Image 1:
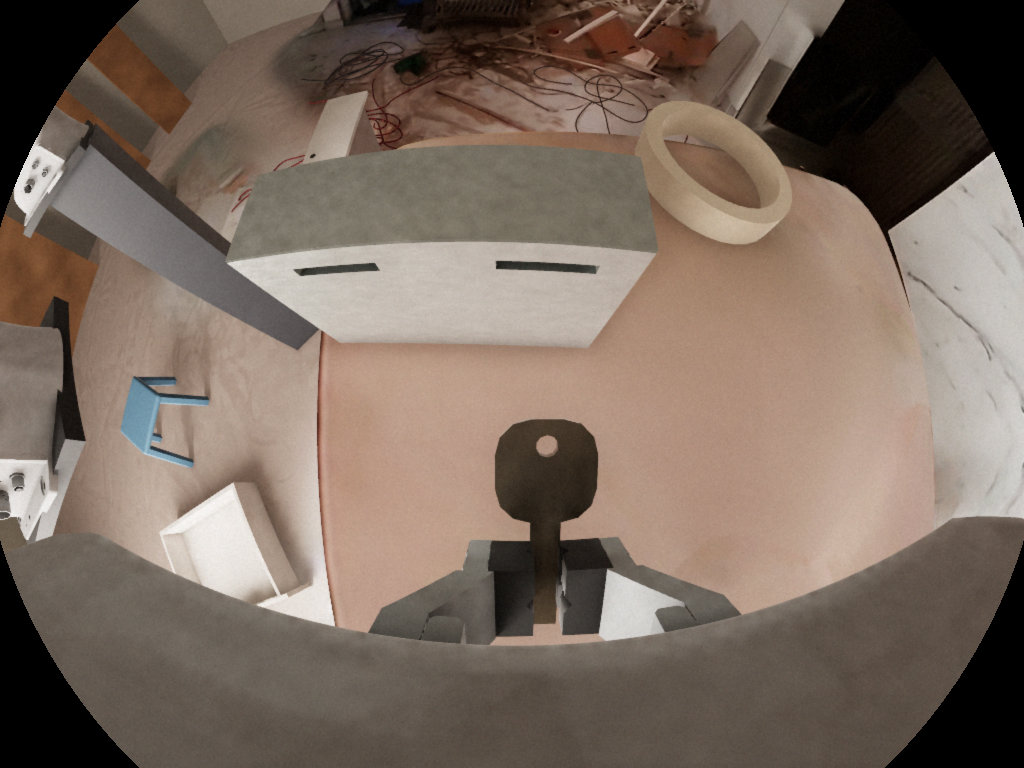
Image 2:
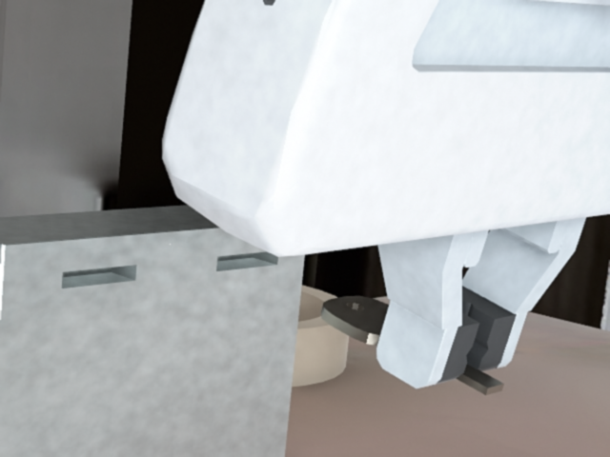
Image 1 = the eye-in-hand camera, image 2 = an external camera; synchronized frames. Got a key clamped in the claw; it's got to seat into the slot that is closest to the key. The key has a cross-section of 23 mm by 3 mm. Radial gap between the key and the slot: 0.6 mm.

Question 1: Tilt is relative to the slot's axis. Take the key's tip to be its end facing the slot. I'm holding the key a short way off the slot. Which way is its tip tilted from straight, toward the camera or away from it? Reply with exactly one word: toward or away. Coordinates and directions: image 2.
toward
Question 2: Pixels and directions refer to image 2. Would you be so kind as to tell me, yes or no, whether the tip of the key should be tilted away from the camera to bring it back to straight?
Yes
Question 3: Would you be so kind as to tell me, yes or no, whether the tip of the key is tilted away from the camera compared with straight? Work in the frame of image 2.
No
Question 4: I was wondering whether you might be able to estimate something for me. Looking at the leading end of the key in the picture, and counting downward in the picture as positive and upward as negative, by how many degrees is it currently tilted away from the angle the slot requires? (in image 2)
-10°
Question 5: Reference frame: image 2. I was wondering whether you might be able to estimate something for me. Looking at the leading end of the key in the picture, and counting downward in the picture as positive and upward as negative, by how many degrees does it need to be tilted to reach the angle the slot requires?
+10°
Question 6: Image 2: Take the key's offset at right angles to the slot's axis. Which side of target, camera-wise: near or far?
Far.
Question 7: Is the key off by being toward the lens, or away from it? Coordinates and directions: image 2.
Away from the lens, 2 mm.
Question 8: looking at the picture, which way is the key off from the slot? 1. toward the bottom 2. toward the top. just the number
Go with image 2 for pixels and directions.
1
